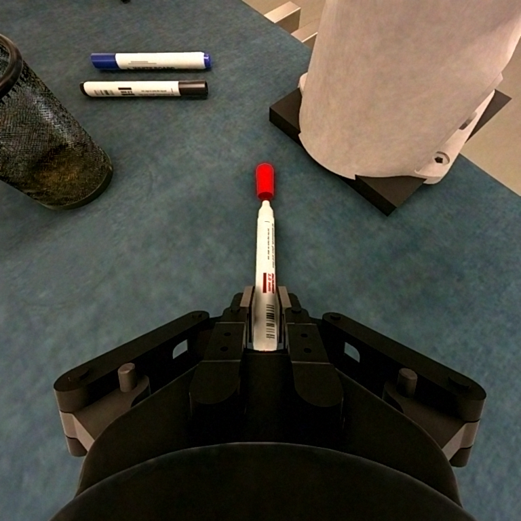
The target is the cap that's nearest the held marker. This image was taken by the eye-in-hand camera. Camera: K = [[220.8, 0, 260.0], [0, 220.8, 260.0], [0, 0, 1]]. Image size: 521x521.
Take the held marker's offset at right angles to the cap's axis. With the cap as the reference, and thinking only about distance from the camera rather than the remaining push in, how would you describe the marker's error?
Closer to the camera than the target
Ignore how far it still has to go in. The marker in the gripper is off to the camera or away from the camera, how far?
To the camera, 5.4 mm.
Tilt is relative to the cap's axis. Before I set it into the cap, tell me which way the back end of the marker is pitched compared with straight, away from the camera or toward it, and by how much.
Toward the camera by 11°
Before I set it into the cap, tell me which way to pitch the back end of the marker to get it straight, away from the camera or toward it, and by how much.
Away from the camera by 11°
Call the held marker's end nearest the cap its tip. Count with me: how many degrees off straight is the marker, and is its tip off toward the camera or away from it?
11 degrees, away from the camera.
